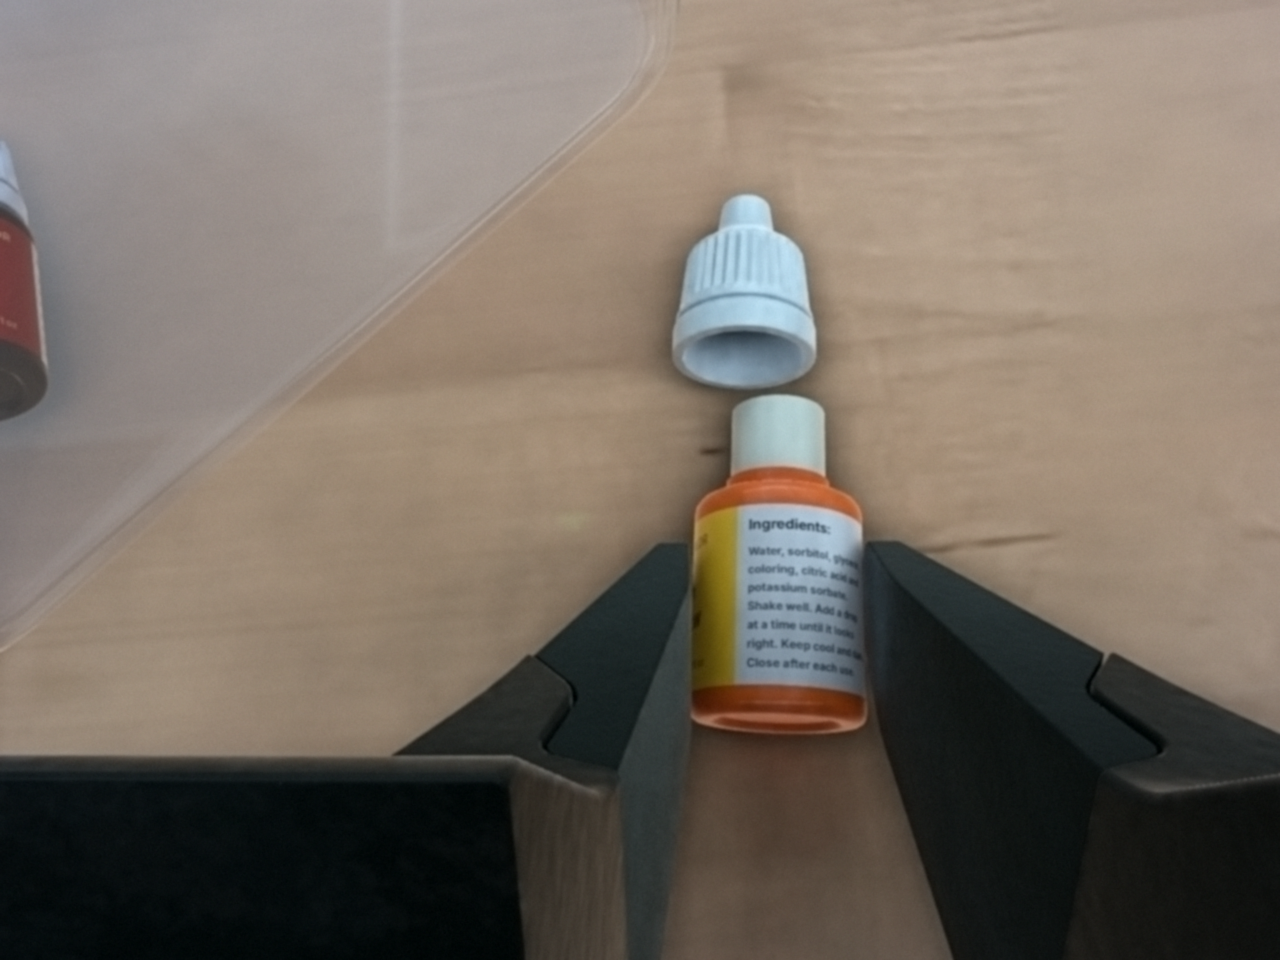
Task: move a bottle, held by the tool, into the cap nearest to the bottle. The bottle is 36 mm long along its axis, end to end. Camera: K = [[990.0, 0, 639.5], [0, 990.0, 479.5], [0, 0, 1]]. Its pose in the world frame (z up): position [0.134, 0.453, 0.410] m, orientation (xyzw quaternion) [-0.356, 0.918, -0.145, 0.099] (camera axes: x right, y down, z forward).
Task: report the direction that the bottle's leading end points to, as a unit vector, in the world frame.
[0.65, -0.76, -0.02]
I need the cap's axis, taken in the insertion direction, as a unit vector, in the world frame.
[0.65, -0.76, 0.00]
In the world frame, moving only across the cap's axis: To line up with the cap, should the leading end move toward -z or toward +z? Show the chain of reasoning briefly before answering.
Move to the right ≈ -4.2 mm, along [-0.76, -0.65, 0.03]
Move away from the viewer ≈ -1.6 mm, along [-0.02, -0.02, -1.00]
z: -4.2 × 0.03 + -1.6 × -1.0 = 1.5 mm
Answer: +z
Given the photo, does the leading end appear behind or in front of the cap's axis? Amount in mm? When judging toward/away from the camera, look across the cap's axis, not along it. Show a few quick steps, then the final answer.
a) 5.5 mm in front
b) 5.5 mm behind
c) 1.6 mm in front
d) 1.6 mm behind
Leading end at (777, 414), cap at (743, 359)
Gap along the axis ≈ 6.5 mm
Pushed straight in, it lands at (778, 365)
Its miss has a component of 6.0 px away from the viewer
Scale that way ≈ 3.72 px/mm
Offset = 6.0 / 3.72 = 1.6 mm
Answer: d
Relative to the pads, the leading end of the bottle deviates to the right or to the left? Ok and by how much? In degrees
right, 3°
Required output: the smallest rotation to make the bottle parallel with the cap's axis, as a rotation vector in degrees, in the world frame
[-1, -1, 0]
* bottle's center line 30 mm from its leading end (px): (776, 667)
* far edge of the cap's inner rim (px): (744, 385)
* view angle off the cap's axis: 63°
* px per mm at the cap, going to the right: 8.4
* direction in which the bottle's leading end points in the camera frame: [0.05, -0.94, 0.35]
